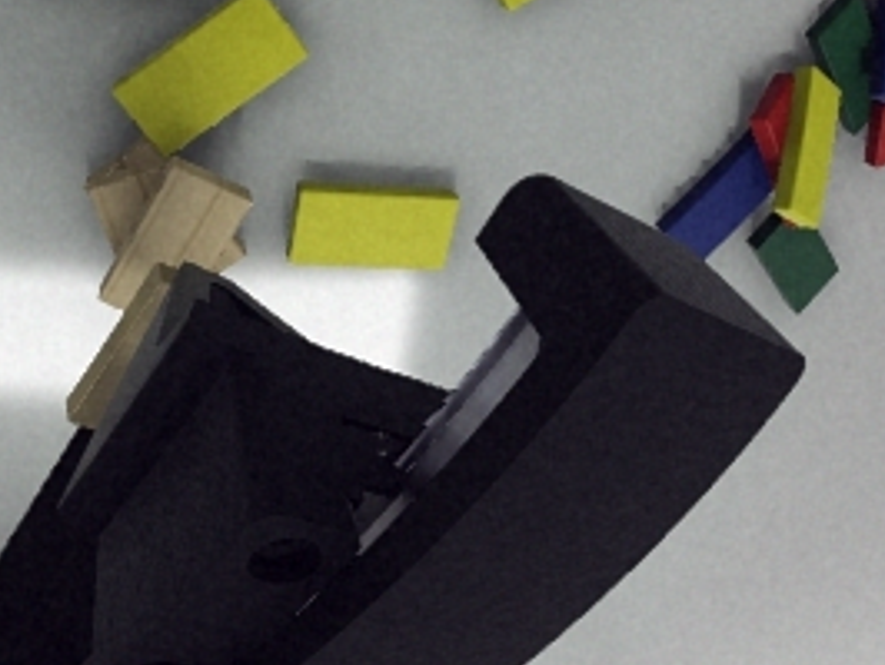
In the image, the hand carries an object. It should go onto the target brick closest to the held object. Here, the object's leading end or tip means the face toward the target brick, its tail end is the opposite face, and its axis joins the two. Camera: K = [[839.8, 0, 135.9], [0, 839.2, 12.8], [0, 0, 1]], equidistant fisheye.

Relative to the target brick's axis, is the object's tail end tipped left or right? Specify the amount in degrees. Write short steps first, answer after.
Leading end at (152, 348)
10 mm back along its center line: (160, 381)
If it were straight, that would be at (151, 378)
The difference has a component of 9.3 px right
At about 5.26 px/mm, that's 9.3 / 5.26 = 1.8 mm
Its tail end leans asin(1.8 / 10) = 10° that way, so its leading end points left
Answer: 10° right
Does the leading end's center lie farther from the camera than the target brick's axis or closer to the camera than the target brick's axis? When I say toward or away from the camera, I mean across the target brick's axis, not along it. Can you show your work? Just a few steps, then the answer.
Leading end at (152, 348), target brick at (173, 253)
Gap along the axis ≈ 30.2 mm
Pushed straight on, it lands at (155, 273)
Its miss has a component of 19.5 px farther from the camera
Scale that way ≈ 3.7 px/mm
Offset = 19.5 / 3.7 = 5.3 mm
Answer: farther
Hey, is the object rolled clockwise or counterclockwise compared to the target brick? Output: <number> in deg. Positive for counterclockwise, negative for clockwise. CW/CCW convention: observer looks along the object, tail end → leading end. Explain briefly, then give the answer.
Across its leading end, its midline runs from (107, 334) to (195, 360)
Matched to the target brick, that would run from (107, 335) to (196, 359)
So it's rolled about 2° clockwise
Answer: -2
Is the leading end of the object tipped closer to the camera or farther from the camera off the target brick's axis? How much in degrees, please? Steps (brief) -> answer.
Leading end at (152, 348)
10 mm back along its center line: (160, 381)
If it were straight, that would be at (151, 378)
The difference has a component of 4.0 px farther from the camera
At about 4.01 px/mm, that's 4.0 / 4.01 = 1.0 mm
Its tail end leans asin(1.0 / 10) = 6° that way, so its leading end points closer to the camera
Answer: 6° closer
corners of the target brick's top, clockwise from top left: (172, 164), (255, 201), (173, 333), (95, 301)
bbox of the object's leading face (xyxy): [64, 259, 245, 423]
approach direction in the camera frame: [0.04, -0.22, 0.97]
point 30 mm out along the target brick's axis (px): (173, 326)
